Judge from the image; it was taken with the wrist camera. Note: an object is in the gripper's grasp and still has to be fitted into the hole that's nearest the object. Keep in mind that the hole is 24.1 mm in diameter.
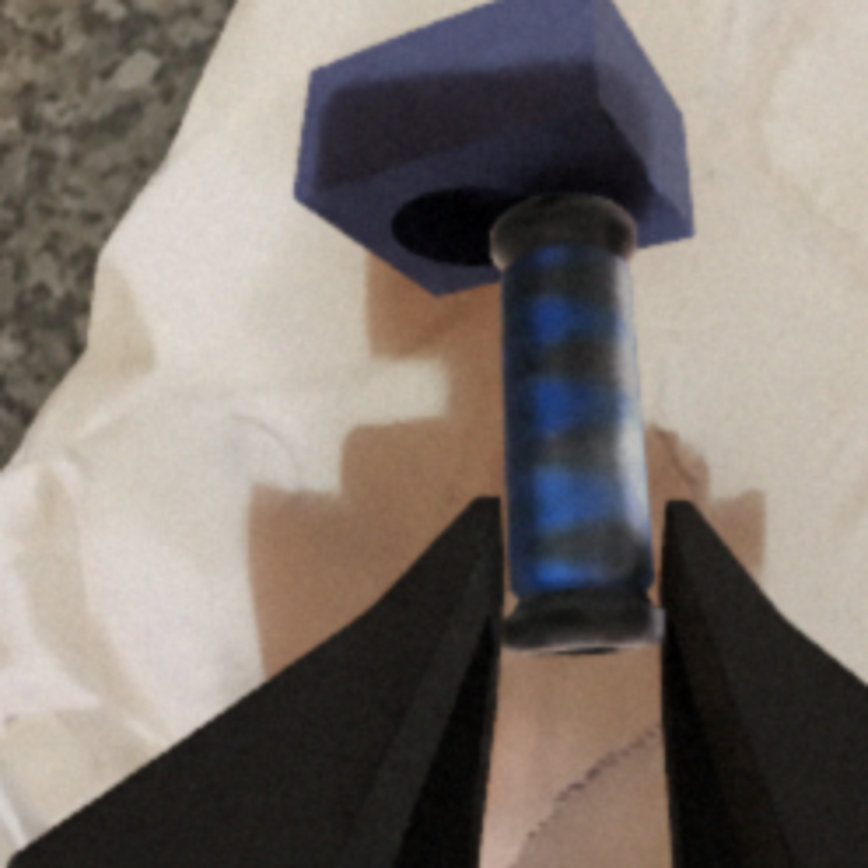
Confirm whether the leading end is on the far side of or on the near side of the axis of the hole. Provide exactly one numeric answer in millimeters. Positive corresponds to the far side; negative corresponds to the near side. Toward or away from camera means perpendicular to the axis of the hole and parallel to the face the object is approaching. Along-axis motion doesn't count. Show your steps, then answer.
Leading end at [563, 227], hole at [472, 229]
Gap along the axis ≈ 2.8 mm
Pushed straight in, it lands at [562, 210]
Its miss has a component of 18.1 px to the near side
Scale that way ≈ 3.37 px/mm
Offset = 18.1 / 3.37 = 5.4 mm
Answer: -5.4
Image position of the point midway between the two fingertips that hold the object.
[582, 536]
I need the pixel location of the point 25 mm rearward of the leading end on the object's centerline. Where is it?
[571, 394]
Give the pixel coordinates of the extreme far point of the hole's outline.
[476, 266]
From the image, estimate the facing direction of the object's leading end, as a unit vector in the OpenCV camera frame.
[-0.07, -0.93, 0.35]
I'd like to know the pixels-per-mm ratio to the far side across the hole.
3.3
